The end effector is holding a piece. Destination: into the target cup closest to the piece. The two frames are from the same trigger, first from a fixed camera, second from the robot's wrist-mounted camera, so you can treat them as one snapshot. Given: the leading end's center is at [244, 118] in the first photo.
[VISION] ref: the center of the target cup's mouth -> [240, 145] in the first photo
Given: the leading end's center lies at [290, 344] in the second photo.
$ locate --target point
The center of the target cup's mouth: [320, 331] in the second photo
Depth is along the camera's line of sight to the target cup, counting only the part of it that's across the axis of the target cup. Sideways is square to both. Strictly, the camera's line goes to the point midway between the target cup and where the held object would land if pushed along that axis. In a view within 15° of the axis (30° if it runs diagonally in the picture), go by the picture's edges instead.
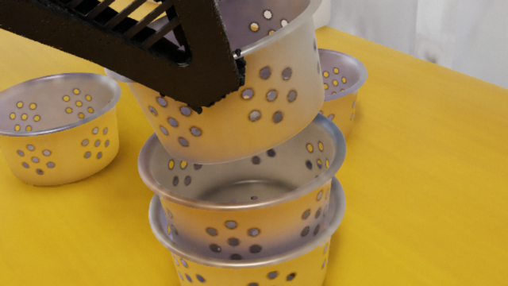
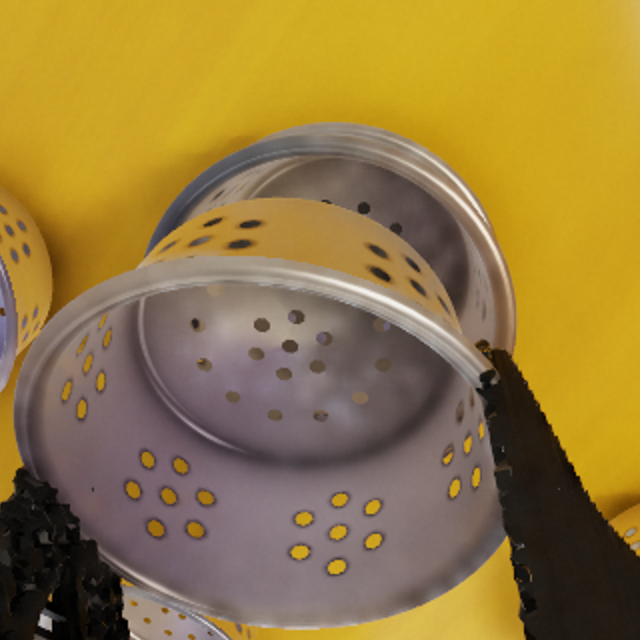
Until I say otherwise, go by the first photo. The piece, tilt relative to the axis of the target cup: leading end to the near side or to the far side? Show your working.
If it were straight, the piece would be seen about 62° from end-on
It's seen about 65° from end-on
Its tail end leans 65 - 62 = 3° to the far side, so its leading end points to the near side
Answer: Near side

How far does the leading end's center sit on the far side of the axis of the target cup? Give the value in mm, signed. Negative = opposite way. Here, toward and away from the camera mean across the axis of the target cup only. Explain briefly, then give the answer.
The first photo: leading end at [244, 118], target cup at [240, 145]
The second photo: leading end at [290, 344], target cup at [320, 331]
Let g be the gap along the axis, d the offset away from the first photo's camera, and s the offset to the right in the first photo
s ≈ 2.0 mm
In the first photo it looks 9.3 mm out along the axis: 0.86 g + 0.51 d = 9.3
In the second photo it looks -4.0 mm across the axis (right is positive): -0.73 d - 0.68 s = -4.0
Solving: g = 8.7 mm, d = 3.6 mm
Answer: 3.6

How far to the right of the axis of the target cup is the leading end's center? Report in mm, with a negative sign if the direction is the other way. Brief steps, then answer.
Leading end at [244, 118], target cup at [240, 145]
Gap along the axis ≈ 8.7 mm
Pushed straight in, it lands at [246, 139]
Its miss has a component of 5.6 px right
Scale that way ≈ 2.77 px/mm
Offset = 5.6 / 2.77 = 2.0 mm
Answer: 2.0

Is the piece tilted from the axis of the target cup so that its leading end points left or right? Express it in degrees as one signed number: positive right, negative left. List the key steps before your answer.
Leading end at [244, 118]
10 mm back along its center line: [235, 94]
If it were straight, that would be at [242, 93]
The difference has a component of 6.7 px left
At about 2.87 px/mm, that's 6.7 / 2.87 = 2.3 mm
Its tail end leans asin(2.3 / 10) = 13° that way, so its leading end points right
Answer: 13
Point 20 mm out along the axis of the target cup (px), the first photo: [236, 94]
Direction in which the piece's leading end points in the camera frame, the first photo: [0.30, 0.83, 0.46]
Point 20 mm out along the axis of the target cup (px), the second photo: [302, 374]
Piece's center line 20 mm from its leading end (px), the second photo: [275, 417]
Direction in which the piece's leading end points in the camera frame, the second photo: [0.10, -0.35, 0.93]
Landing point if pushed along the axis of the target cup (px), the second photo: [298, 327]
